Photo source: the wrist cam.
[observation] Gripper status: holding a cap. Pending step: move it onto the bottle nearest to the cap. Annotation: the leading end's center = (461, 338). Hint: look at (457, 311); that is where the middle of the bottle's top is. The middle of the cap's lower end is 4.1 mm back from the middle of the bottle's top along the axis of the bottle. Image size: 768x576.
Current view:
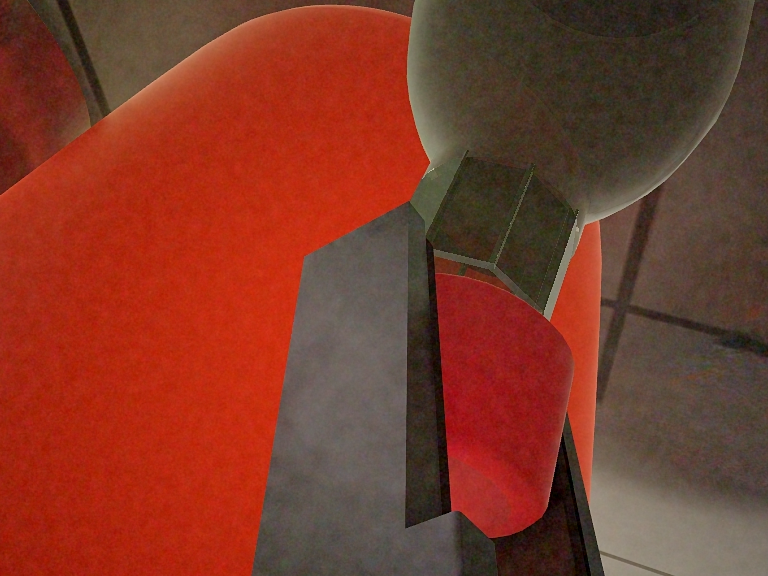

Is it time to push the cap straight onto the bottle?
Not yet. Swing the cap's rear end 5 degrees left, pivoting on its leading end. Move the cap 2 mm left. Then push it straight on.
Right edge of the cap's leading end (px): (567, 374)
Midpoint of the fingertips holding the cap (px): (444, 337)
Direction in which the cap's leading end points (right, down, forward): [0.29, -0.77, 0.57]
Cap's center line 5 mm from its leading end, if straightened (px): (449, 366)
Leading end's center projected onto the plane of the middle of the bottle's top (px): (470, 315)
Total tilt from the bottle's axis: 5 degrees
